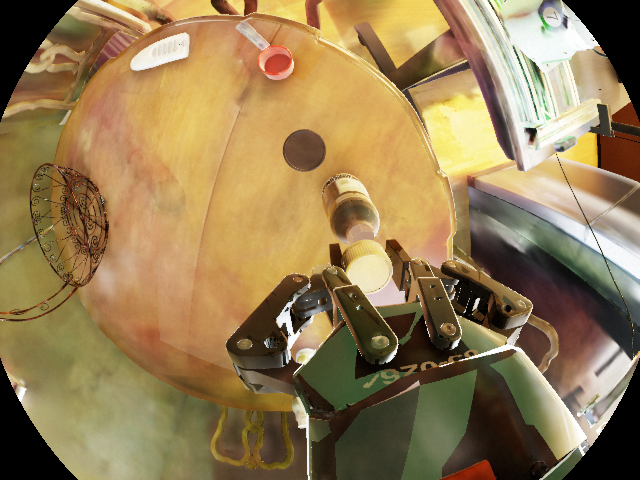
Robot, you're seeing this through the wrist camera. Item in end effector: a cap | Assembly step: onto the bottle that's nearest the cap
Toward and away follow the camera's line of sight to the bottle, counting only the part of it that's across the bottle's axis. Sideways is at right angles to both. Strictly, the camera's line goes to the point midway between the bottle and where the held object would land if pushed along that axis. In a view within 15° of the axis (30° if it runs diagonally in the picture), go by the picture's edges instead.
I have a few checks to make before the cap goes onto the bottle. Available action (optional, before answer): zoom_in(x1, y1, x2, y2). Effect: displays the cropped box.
zoom_in(290, 200, 390, 300)
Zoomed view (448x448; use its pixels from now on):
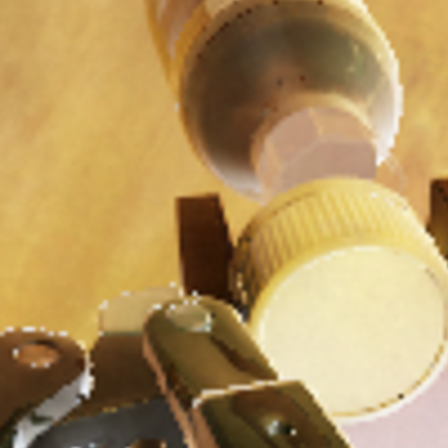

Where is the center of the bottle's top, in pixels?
(338, 198)

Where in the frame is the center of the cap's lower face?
(330, 273)

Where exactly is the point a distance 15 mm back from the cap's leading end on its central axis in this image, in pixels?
(349, 321)

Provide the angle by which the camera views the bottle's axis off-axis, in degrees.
27.7

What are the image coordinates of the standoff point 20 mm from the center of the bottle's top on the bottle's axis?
(359, 246)

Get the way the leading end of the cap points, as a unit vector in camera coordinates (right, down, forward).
[-0.03, -0.39, 0.92]

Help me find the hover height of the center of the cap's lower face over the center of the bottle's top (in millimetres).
37.5

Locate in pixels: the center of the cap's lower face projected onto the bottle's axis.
(381, 296)

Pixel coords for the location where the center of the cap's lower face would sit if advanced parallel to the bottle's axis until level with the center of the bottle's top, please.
(294, 177)

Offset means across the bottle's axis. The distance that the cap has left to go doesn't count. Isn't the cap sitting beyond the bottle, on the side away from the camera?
No

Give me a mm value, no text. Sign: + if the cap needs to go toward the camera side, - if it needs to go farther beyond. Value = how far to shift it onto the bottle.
-7.8

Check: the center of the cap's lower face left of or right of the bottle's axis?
Left

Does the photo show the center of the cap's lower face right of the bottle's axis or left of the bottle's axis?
Left

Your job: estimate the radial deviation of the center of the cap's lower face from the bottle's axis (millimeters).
10.0
